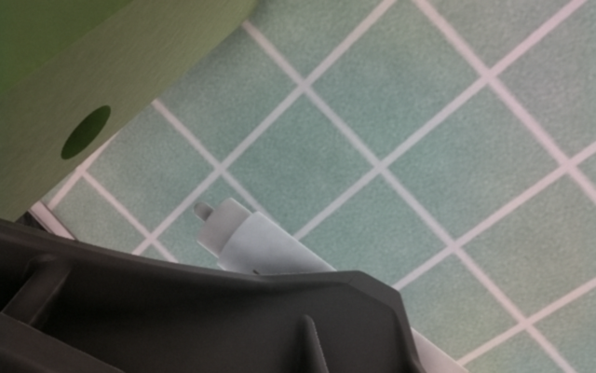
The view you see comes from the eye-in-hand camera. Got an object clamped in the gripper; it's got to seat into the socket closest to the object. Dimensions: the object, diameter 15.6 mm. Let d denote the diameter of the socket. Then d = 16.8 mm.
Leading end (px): (195, 204)
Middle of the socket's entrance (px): (86, 132)
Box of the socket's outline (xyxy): [60, 105, 110, 159]
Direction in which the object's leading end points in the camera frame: [-0.79, -0.58, 0.17]
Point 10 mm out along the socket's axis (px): (119, 159)
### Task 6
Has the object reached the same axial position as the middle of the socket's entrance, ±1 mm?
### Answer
No
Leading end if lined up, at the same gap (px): (187, 214)
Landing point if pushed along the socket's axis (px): (93, 121)
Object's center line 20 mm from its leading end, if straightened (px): (260, 257)
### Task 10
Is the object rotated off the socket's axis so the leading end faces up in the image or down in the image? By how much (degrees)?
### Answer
Down, 1°
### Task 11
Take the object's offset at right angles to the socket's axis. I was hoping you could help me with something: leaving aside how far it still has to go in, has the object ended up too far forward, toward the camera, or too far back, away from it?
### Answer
forward
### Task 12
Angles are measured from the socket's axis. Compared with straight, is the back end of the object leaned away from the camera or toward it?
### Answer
Toward the camera
